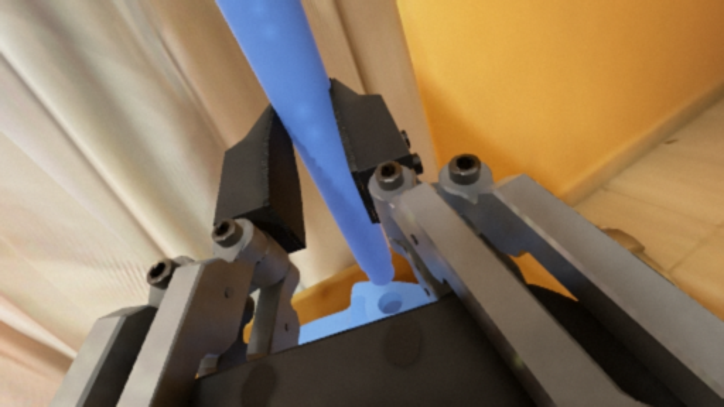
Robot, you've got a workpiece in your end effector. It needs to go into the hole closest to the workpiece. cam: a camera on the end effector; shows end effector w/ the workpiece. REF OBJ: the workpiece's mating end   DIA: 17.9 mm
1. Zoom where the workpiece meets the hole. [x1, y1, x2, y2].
[290, 160, 450, 320]
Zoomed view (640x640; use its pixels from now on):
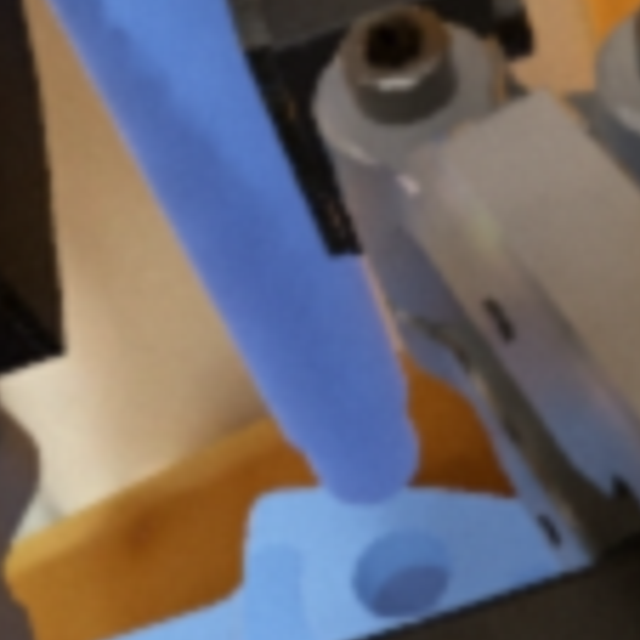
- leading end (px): (367, 458)
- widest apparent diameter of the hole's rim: 102 px
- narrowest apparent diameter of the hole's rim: 86 px
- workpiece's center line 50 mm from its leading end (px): (293, 291)
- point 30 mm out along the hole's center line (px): (354, 471)
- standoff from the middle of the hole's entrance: 31 mm
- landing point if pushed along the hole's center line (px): (415, 562)
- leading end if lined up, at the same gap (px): (353, 468)
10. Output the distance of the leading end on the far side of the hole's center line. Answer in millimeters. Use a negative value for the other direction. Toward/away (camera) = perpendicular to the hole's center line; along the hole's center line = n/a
1
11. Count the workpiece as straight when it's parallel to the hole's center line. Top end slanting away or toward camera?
toward
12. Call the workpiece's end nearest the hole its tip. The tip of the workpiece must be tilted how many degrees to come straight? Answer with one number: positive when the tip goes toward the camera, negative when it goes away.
+12°
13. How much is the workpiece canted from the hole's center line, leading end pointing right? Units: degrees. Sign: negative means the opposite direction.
0
